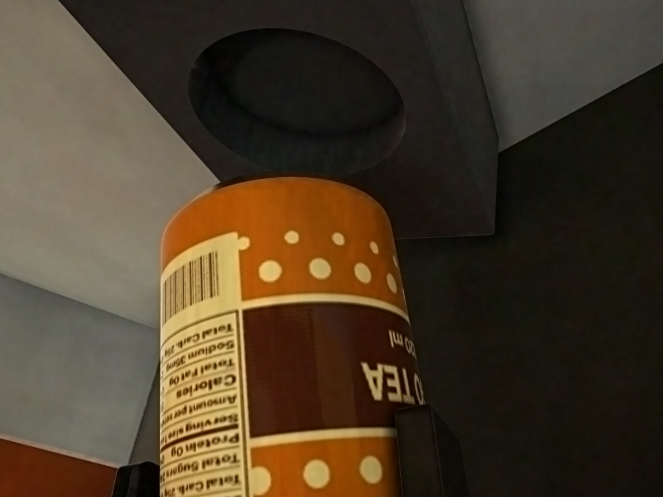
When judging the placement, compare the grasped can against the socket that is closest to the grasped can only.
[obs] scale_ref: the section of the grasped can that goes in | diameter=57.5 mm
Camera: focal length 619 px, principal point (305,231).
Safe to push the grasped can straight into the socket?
No. Tilt the grasped can's tail end 17° left, pivoting on its leading end. Move the grasped can 0.2 cm left and 0.8 cm to the near side. Then push it straight in.

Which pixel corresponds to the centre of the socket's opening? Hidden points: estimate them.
(295,113)

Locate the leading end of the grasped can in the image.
(275,220)

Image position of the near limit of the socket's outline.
(314,33)

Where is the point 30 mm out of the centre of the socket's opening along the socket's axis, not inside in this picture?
(272,207)

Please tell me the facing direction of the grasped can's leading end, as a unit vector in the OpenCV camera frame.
[-0.11, -0.88, 0.46]

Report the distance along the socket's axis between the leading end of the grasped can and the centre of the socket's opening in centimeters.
2.9 cm

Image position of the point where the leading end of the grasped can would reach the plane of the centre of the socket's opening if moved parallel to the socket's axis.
(296,132)

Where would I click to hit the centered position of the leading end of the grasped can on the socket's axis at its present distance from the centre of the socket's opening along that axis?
(272,204)
